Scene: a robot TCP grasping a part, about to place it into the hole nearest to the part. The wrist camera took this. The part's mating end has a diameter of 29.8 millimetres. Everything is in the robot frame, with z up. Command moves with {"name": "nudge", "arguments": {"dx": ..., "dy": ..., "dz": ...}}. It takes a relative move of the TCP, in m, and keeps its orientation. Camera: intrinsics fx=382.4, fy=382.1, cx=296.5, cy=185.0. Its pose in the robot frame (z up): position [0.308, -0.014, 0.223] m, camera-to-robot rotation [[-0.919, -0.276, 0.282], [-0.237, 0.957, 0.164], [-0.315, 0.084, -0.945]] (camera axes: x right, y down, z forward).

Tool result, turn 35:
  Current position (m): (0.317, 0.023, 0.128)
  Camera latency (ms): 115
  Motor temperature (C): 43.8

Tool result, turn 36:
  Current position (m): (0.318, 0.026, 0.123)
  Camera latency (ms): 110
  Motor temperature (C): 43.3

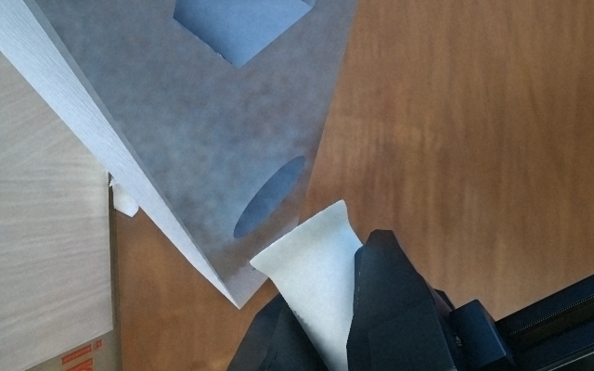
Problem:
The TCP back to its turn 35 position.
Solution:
{"name": "nudge", "arguments": {"dx": -0.001, "dy": -0.003, "dz": 0.005}}
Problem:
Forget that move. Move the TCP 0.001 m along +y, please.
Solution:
{"name": "nudge", "arguments": {"dx": 0.000, "dy": 0.001, "dz": 0.000}}
